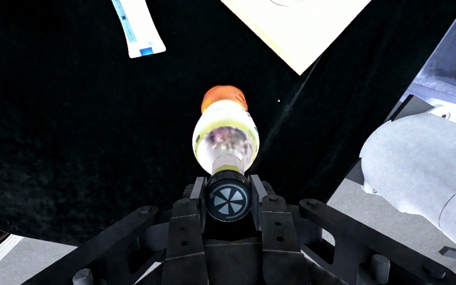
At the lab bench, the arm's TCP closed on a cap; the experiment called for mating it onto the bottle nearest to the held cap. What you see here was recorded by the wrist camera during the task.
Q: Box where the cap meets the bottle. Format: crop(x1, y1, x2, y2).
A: crop(180, 140, 280, 240)
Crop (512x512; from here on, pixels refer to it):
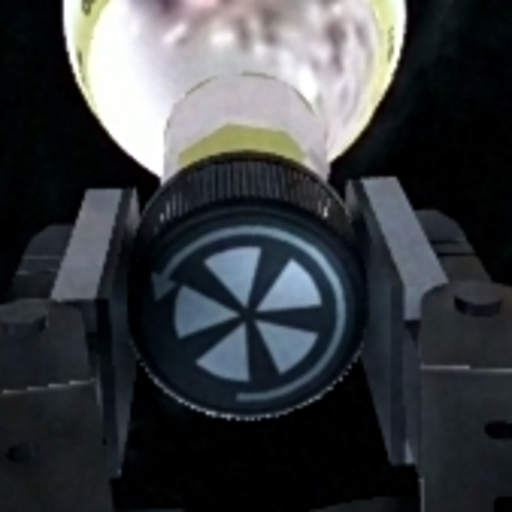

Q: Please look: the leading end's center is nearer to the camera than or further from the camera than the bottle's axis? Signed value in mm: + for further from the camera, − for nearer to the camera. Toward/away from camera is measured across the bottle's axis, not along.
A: +3.2

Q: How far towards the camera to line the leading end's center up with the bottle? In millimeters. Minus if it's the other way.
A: +3.2

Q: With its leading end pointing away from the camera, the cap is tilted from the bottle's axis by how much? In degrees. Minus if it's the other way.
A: +11.5

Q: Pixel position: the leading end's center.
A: (245, 255)

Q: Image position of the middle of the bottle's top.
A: (244, 187)

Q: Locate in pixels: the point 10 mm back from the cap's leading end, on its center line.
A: (246, 290)

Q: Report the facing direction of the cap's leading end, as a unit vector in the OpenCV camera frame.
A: [-0.02, -0.25, 0.97]

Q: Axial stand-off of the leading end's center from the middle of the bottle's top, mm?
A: 11.7 mm

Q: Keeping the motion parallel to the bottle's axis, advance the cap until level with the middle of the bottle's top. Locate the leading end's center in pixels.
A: (242, 205)
